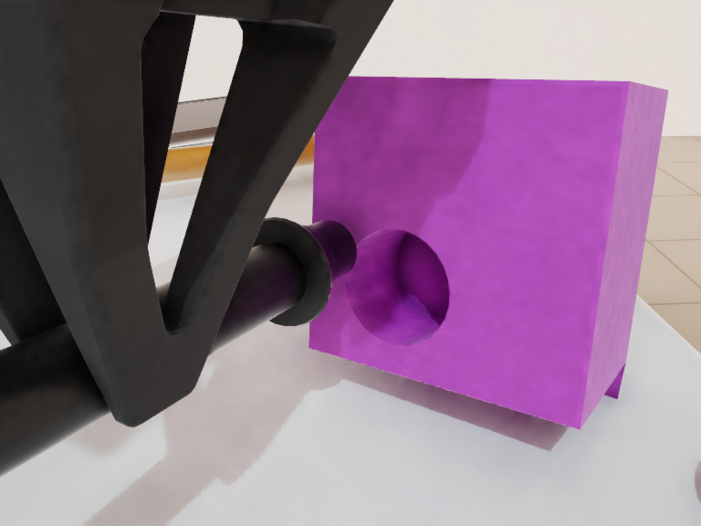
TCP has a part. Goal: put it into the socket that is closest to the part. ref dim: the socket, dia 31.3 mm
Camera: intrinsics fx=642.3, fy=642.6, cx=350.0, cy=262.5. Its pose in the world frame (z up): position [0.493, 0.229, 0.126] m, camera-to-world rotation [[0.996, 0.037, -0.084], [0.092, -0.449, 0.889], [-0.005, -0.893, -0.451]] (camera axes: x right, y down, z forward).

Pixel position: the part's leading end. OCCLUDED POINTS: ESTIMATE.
(331, 248)

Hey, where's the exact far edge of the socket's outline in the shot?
(349, 302)

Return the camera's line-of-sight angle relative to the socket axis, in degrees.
33

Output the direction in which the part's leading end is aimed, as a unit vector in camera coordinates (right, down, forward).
[0.47, -0.26, 0.84]

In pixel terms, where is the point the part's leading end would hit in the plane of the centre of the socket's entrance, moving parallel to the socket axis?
(357, 241)

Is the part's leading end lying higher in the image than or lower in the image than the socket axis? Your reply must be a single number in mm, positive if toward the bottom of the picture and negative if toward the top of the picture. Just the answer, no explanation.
-15

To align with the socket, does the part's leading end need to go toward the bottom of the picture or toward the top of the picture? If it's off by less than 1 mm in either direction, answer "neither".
down

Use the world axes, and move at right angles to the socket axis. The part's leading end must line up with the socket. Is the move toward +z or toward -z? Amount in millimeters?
9 mm -z

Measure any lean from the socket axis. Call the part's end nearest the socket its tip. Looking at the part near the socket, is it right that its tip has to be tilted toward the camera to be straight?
Yes

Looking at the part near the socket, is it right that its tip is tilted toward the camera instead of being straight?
No

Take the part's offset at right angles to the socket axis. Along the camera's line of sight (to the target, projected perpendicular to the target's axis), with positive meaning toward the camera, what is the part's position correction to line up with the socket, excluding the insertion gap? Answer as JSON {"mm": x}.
{"mm": 6}

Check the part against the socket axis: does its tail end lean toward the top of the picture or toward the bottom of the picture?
down

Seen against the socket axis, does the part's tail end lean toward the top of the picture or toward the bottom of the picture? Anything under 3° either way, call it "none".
down

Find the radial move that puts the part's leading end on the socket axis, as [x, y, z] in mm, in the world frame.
[10.7, -8.2, -9.4]

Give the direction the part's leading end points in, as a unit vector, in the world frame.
[0.39, 0.91, -0.15]
